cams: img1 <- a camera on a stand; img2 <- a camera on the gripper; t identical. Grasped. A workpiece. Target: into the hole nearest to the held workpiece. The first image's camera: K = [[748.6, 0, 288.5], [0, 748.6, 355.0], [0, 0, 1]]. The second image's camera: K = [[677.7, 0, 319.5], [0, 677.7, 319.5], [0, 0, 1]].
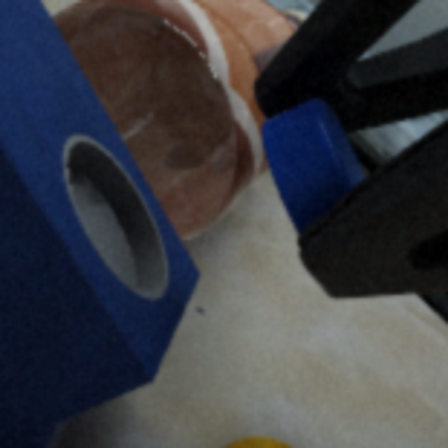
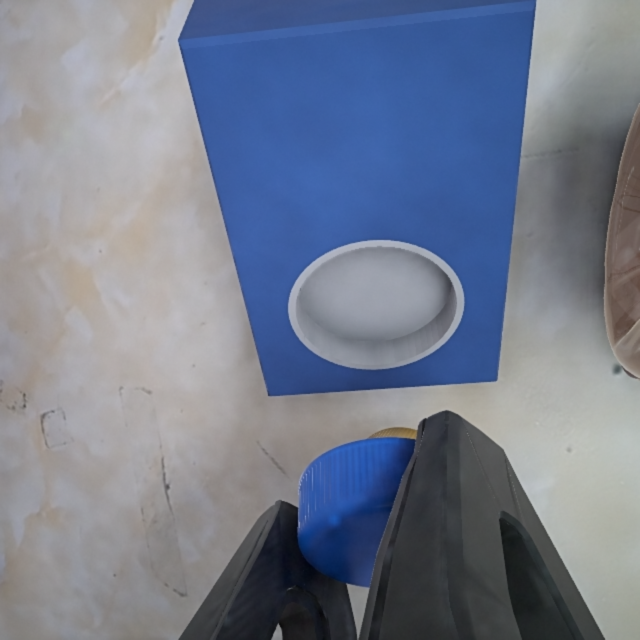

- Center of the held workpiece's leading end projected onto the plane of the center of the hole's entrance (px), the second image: [377, 351]
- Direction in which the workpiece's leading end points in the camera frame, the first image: [-0.90, 0.35, 0.27]
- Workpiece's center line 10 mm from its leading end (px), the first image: [349, 175]
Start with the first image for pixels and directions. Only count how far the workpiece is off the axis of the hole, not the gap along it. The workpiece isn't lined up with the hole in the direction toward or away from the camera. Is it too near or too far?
Too far
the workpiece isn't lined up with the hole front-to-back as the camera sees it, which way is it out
back, away from the camera
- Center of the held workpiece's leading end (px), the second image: [387, 489]
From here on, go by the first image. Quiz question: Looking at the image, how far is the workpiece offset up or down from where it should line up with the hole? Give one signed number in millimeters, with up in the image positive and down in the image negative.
-11.0 mm
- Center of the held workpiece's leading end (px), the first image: [298, 198]
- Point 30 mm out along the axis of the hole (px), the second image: [385, 440]
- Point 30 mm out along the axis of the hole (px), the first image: [261, 146]
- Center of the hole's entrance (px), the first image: [120, 217]
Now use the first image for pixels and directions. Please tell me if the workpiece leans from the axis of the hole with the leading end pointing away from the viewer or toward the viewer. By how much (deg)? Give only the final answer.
1° away
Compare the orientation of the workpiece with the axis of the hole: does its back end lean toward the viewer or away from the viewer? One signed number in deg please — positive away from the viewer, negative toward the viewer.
-1
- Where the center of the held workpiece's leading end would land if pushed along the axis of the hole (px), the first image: [150, 269]
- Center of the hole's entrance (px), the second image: [375, 310]
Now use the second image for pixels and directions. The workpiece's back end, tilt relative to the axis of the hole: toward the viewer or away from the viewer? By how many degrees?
1° away
